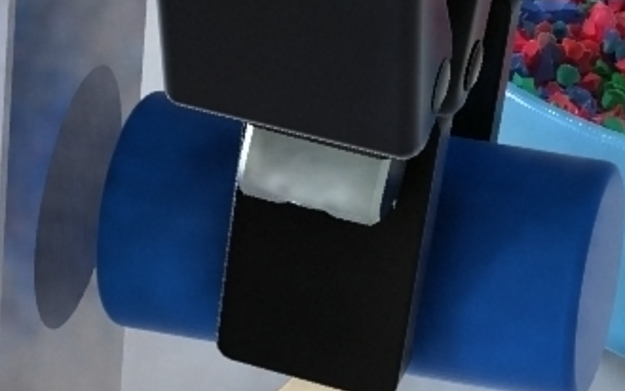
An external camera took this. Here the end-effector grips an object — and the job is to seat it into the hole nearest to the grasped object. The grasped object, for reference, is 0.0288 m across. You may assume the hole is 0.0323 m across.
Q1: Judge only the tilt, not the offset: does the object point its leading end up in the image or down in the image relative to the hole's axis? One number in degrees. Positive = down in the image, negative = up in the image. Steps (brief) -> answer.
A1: Leading end at (134, 206)
50 mm back along its center line: (537, 273)
If it were straight, that would be at (539, 284)
The difference has a component of 10.8 px up in the image
At about 8.48 px/mm, that's 10.8 / 8.48 = 1.3 mm
Its rear end leans asin(1.3 / 50) = 1° that way, so its leading end points down in the image
Answer: 1
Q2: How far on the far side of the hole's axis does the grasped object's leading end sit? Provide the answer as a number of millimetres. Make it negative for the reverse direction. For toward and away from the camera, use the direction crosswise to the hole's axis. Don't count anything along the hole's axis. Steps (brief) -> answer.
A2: Leading end at (134, 206), hole at (79, 197)
Gap along the axis ≈ 6.7 mm
Pushed straight in, it lands at (80, 196)
Its miss has a component of 1.1 px away from the camera
Scale that way ≈ 2.17 px/mm
Offset = 1.1 / 2.17 = 0.5 mm
Answer: 0.5
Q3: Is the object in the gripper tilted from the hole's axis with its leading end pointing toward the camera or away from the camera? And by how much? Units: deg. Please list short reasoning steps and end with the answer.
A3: If it were straight, the object would be seen about 76° from end-on
It's seen about 73° from end-on
Its rear end leans 76 - 73 = 3° toward the camera, so its leading end points away from the camera
Answer: 3° away
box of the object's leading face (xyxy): [91, 88, 173, 325]
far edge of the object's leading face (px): (168, 213)
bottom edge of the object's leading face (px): (113, 325)
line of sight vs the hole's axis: 75°
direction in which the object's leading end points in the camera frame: [-0.97, -0.15, 0.17]
